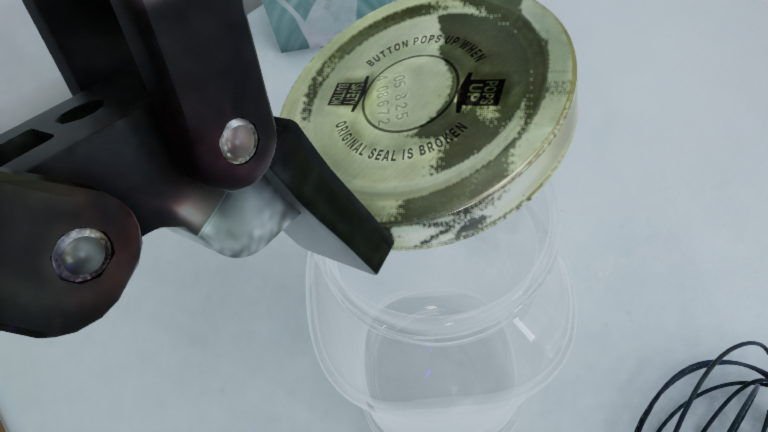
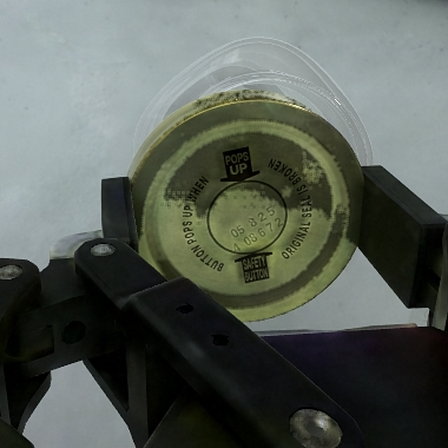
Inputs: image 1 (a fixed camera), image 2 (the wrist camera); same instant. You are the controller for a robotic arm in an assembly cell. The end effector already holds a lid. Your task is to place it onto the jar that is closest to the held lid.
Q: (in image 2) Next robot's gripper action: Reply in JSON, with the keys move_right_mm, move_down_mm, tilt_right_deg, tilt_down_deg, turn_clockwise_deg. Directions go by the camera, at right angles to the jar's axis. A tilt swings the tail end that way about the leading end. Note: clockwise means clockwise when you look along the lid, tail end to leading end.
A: {"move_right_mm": 10.8, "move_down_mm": -7.0, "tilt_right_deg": -8, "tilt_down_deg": -12, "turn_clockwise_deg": 0}
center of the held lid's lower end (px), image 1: (424, 122)
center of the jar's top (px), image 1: (430, 205)
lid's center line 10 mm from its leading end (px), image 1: (410, 91)
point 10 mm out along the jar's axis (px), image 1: (429, 181)
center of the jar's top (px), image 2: (268, 171)
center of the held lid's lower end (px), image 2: (237, 202)
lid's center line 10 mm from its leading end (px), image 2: (245, 217)
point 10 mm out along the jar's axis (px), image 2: (273, 176)
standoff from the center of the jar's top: 15.3 mm
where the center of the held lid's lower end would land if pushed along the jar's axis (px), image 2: (232, 193)
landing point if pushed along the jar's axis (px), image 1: (426, 163)
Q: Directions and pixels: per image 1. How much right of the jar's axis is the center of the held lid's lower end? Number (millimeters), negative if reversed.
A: -0.4
